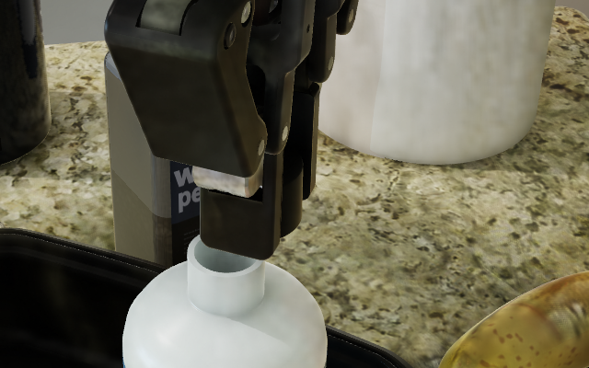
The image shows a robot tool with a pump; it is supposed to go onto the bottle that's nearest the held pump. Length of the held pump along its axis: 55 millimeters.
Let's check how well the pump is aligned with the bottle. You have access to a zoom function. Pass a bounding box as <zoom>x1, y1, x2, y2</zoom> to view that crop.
<zoom>70, 0, 430, 360</zoom>
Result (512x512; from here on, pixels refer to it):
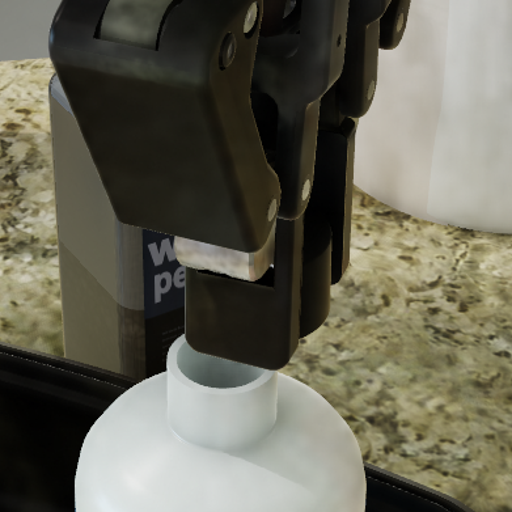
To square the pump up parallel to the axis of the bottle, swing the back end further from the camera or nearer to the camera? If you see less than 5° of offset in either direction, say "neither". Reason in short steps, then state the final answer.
If it were straight, the pump would be seen about 53° from end-on
It's seen about 54° from end-on
Its back end leans 54 - 53 = 1° further from the camera, so its lower end points nearer to the camera
=> neither
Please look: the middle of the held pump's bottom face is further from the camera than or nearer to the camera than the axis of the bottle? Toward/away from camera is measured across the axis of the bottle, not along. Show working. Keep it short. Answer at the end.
Lower end at [263, 306], bottle at [222, 358]
Gap along the axis ≈ 19.1 mm
Pushed straight on, it lands at [262, 377]
Its miss has a component of 19.2 px nearer to the camera
Scale that way ≈ 2.95 px/mm
Offset = 19.2 / 2.95 = 6.5 mm
=> nearer
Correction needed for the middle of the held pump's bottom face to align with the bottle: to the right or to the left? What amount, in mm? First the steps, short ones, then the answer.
Lower end at [263, 306], bottle at [222, 358]
Gap along the axis ≈ 19.1 mm
Pushed straight on, it lands at [262, 377]
Its miss has a component of 39.4 px to the right
Scale that way ≈ 4.67 px/mm
Offset = 39.4 / 4.67 = 8.4 mm
=> 8.4 mm left
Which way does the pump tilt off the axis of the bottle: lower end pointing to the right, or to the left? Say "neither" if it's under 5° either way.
neither
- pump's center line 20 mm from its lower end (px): [263, 226]
